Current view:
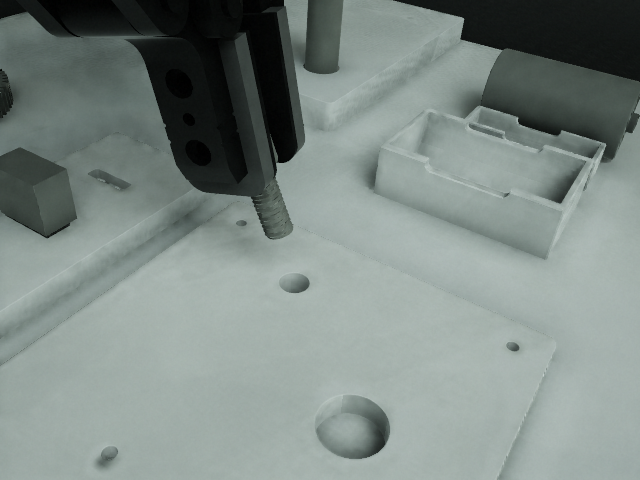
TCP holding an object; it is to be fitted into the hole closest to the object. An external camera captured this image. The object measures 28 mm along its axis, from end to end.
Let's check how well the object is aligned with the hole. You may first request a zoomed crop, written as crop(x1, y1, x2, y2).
crop(200, 190, 340, 330)
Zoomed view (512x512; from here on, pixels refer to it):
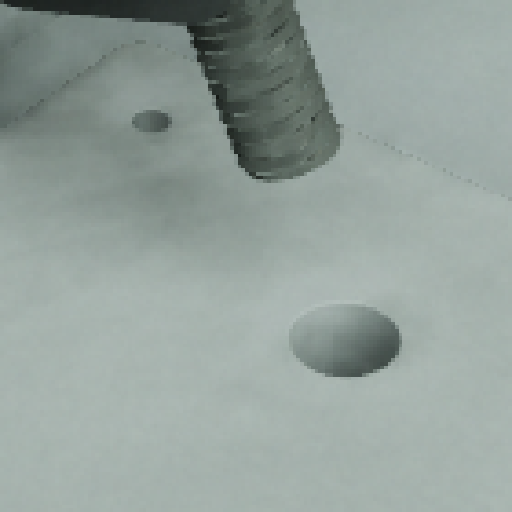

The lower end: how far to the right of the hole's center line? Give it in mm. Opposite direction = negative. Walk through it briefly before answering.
Lower end at [291, 153], hole at [344, 337]
Gap along the axis ≈ 16.7 mm
Pushed straight in, it lands at [285, 323]
Its miss has a component of 59.2 px to the left
Scale that way ≈ 12.79 px/mm
Offset = 59.2 / 12.79 = 4.6 mm
Answer: -4.6

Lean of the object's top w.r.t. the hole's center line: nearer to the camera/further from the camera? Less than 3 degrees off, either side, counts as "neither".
further

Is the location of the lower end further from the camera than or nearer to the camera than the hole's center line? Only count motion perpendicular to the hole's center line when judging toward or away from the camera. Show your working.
Lower end at [291, 153], hole at [344, 337]
Gap along the axis ≈ 16.7 mm
Pushed straight in, it lands at [285, 323]
Its miss has a component of 12.0 px further from the camera
Scale that way ≈ 8.46 px/mm
Offset = 12.0 / 8.46 = 1.4 mm
Answer: further

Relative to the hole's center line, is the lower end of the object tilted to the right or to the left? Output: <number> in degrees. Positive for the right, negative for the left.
19
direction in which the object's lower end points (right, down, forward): [0.28, 0.83, 0.49]
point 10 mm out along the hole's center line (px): [349, 238]
